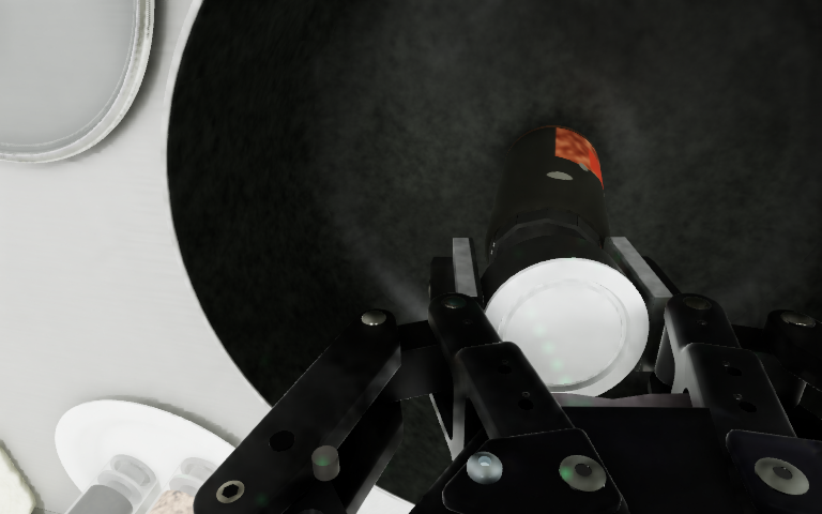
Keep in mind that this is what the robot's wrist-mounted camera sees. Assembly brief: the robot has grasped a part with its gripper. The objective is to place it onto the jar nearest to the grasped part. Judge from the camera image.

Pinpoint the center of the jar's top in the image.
(545, 268)

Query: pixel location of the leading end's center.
(548, 304)

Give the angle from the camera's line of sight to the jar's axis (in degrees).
33

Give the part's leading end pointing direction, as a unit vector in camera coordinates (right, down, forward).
[0.03, -0.40, 0.92]

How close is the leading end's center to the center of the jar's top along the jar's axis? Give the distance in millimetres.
23 mm

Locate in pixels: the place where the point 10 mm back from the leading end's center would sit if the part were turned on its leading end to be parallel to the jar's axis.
(548, 327)

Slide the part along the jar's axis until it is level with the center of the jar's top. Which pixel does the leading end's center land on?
(550, 259)

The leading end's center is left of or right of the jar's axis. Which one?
right

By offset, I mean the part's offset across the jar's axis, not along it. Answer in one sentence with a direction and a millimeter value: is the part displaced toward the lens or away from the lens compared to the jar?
It is displaced 3 mm toward the lens.

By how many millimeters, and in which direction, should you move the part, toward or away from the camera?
3 mm away from the camera

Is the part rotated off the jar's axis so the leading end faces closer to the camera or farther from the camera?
farther

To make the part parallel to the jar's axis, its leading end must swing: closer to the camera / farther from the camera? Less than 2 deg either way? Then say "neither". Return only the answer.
closer

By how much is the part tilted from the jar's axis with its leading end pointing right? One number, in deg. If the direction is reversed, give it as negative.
-13

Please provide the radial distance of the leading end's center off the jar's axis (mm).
4
